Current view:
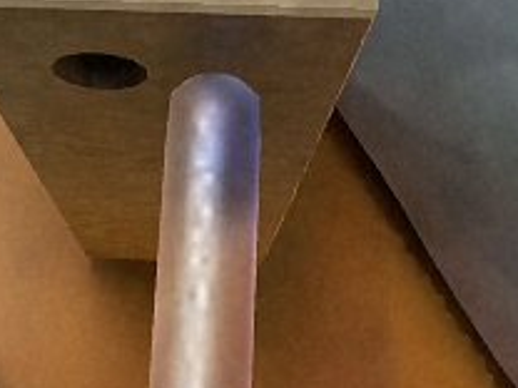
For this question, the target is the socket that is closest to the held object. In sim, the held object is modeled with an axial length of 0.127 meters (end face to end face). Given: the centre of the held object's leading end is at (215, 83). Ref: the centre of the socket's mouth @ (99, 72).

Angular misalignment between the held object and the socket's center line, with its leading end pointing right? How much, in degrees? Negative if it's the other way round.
1
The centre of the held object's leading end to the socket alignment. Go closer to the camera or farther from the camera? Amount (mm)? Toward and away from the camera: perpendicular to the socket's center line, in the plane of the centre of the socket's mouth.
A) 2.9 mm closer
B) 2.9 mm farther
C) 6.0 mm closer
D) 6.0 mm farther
B
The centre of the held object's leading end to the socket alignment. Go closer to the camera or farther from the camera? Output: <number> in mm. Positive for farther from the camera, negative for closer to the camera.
2.9
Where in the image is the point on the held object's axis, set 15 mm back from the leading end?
(205, 273)
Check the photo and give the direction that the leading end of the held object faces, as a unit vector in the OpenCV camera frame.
[0.07, -0.95, 0.29]
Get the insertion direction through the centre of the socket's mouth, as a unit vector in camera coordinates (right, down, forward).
[0.06, -0.95, 0.30]
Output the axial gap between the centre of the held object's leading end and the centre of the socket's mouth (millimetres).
1.5
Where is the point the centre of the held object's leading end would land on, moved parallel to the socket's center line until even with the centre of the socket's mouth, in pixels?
(216, 65)
